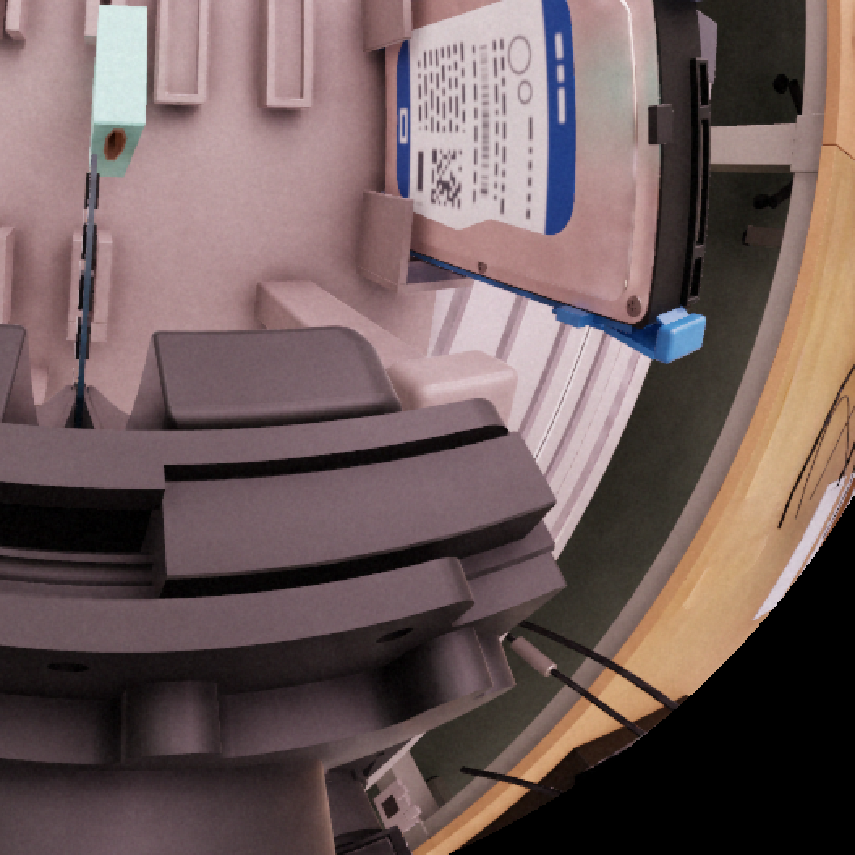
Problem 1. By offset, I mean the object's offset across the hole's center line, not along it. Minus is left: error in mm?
-5 mm

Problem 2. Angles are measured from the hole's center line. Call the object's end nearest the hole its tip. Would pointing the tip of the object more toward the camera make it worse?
Yes
